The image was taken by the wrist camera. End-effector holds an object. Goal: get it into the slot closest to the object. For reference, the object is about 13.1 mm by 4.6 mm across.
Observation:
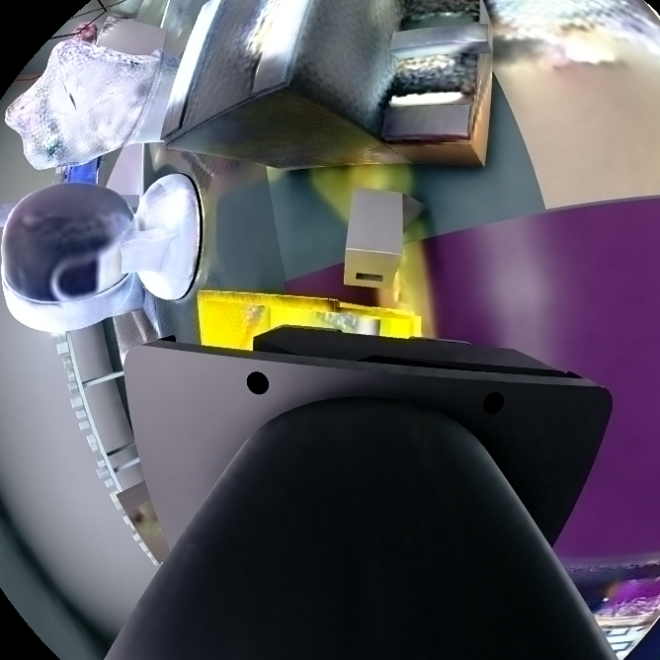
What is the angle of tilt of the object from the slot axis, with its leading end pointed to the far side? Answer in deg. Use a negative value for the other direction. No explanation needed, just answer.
-7
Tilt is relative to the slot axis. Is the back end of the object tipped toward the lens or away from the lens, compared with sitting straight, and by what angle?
Away from the lens, 7°
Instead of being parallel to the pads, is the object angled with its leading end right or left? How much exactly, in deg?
0°
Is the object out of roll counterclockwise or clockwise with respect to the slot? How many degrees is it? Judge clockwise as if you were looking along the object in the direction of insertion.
5° counterclockwise
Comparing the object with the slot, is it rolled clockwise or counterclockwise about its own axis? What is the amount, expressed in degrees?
5° counterclockwise
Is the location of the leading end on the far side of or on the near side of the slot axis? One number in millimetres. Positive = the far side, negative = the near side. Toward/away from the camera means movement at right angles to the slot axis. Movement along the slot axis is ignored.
4.0
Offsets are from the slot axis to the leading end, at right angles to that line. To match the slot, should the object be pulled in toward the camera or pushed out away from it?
Pulled in
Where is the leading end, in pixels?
(368, 319)
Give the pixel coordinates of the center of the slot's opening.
(370, 277)
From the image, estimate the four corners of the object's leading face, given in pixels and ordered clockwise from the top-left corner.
(355, 317), (380, 319), (380, 322), (356, 320)
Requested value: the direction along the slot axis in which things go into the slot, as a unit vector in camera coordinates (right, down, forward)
[0.06, -0.95, 0.32]
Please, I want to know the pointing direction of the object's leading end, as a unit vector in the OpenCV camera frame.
[0.08, -0.97, 0.21]
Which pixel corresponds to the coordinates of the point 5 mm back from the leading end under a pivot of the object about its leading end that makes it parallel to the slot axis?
(367, 328)
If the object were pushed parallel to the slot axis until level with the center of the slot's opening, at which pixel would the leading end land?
(370, 281)
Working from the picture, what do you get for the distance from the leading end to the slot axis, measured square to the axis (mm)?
4.1
